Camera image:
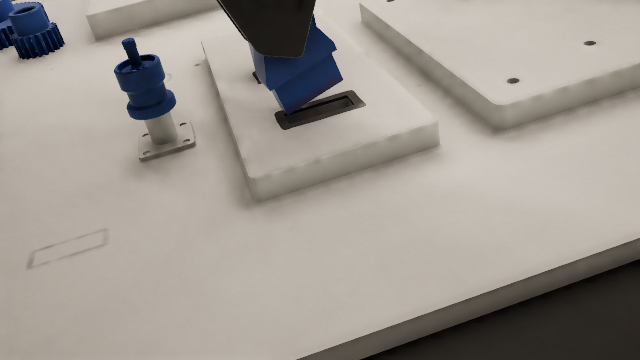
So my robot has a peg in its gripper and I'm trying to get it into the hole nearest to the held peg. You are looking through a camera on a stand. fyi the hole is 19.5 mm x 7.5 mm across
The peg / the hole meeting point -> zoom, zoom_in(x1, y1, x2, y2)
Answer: zoom_in(240, 20, 370, 150)
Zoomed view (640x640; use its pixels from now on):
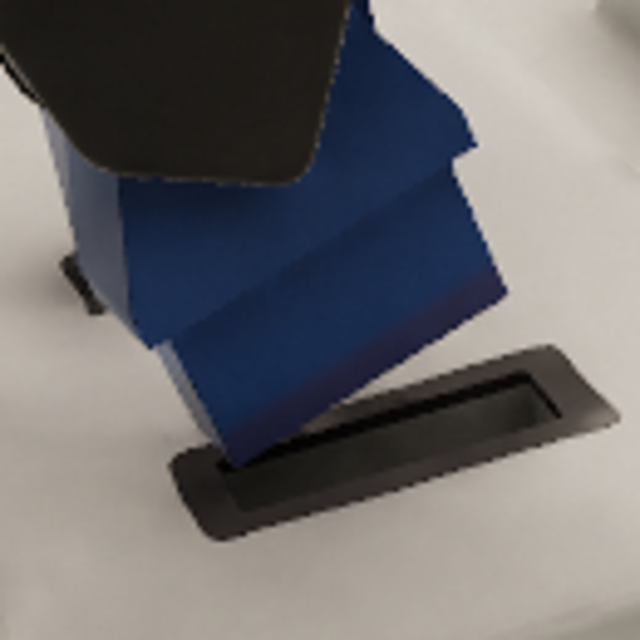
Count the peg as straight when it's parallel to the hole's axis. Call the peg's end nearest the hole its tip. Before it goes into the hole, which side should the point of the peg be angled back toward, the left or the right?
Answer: It should be angled back toward the left.
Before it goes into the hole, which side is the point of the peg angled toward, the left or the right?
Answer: It's angled toward the right.
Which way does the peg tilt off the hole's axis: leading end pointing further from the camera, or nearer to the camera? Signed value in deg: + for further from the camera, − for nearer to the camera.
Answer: +4
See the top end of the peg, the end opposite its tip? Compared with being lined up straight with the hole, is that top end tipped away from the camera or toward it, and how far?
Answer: Toward the camera, 4 degrees.
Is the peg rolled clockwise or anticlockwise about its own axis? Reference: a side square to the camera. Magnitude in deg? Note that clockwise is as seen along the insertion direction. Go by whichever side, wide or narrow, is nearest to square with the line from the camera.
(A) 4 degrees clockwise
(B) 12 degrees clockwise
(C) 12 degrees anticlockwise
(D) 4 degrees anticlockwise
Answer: C
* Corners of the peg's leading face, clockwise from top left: (196, 428), (462, 259), (511, 294), (236, 469)
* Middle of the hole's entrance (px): (387, 440)
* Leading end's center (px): (352, 362)
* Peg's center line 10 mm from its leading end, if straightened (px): (317, 201)
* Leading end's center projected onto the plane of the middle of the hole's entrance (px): (365, 424)
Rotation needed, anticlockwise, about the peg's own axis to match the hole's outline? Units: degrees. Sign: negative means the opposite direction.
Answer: -8
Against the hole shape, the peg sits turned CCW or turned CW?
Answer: CCW
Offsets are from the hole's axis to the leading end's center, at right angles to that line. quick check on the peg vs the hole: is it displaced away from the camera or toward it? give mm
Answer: away from the camera, 2.7 mm
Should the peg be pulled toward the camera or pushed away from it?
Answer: pulled
